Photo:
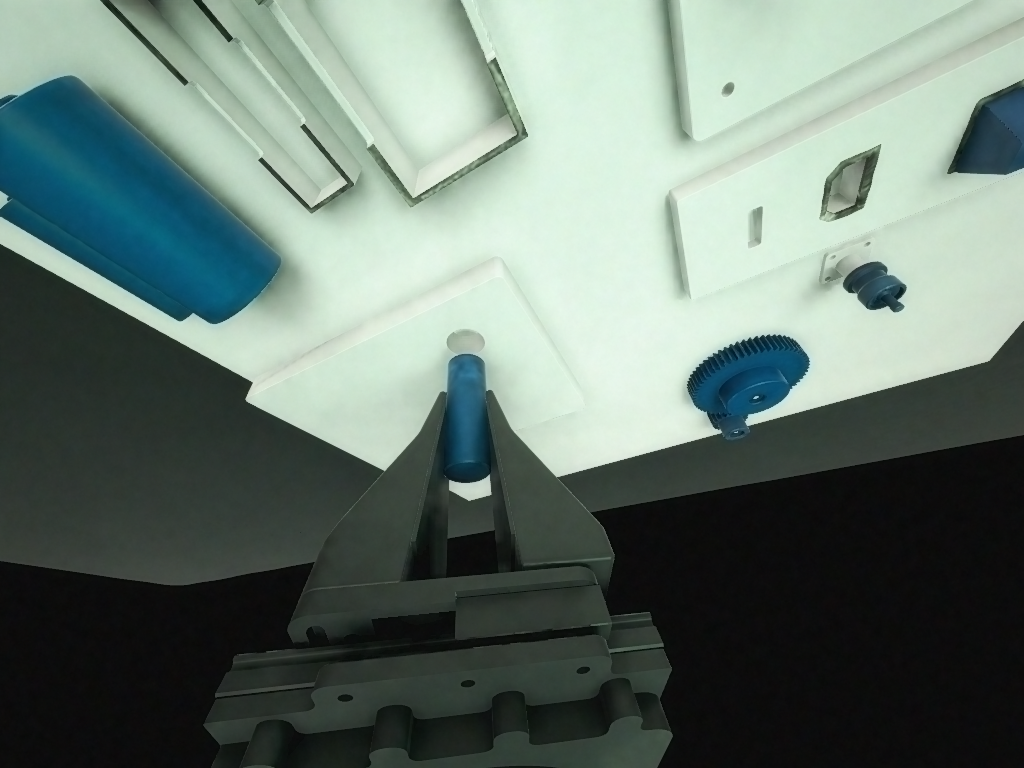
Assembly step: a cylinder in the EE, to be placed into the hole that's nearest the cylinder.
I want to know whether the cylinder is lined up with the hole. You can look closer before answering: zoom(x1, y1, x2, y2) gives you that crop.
zoom(300, 270, 550, 520)
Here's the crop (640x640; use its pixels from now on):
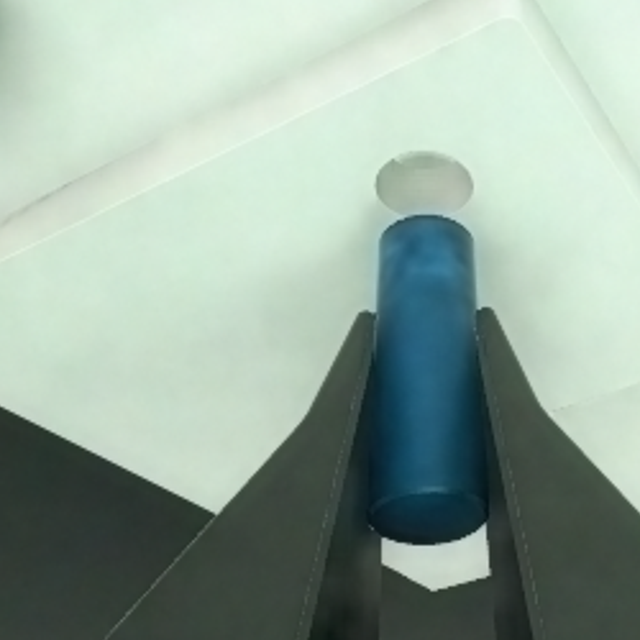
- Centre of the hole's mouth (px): [424, 187]
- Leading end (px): [426, 246]
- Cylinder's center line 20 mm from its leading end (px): [427, 342]
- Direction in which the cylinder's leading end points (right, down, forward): [-0.08, -0.76, 0.64]
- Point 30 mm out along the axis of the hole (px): [422, 323]
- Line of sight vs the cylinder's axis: 47°
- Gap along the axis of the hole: 15.1 mm
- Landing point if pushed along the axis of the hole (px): [427, 181]

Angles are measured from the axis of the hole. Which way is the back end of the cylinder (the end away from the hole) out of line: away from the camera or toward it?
Toward it

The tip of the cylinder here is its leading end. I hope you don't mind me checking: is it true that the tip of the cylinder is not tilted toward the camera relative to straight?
Yes

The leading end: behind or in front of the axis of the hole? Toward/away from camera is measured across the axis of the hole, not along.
In front

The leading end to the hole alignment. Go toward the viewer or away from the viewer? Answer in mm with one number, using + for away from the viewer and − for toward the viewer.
1.5

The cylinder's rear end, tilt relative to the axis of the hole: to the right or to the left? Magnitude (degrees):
1° right
